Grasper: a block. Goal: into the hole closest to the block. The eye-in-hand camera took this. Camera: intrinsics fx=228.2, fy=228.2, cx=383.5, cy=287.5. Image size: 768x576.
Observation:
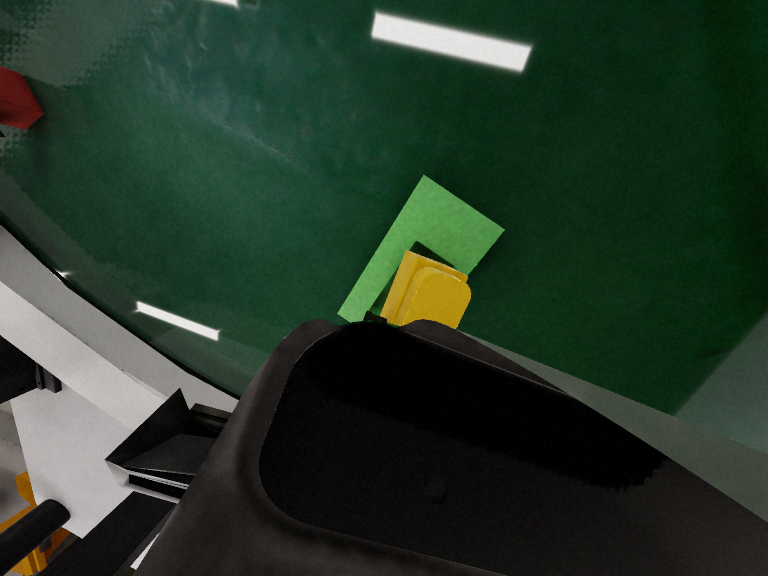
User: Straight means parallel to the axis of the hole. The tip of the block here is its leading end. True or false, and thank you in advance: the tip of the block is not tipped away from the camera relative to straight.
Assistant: False
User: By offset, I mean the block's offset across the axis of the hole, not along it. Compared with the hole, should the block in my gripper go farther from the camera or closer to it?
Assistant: It should go closer to the camera.
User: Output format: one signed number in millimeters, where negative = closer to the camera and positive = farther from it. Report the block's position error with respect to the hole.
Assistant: 2.7
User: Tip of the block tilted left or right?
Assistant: Left
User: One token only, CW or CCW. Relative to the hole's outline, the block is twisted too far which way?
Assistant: CCW
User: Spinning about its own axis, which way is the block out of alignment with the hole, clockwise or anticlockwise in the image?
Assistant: It's out anticlockwise.
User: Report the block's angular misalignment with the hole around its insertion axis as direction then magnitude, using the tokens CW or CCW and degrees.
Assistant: CCW 12
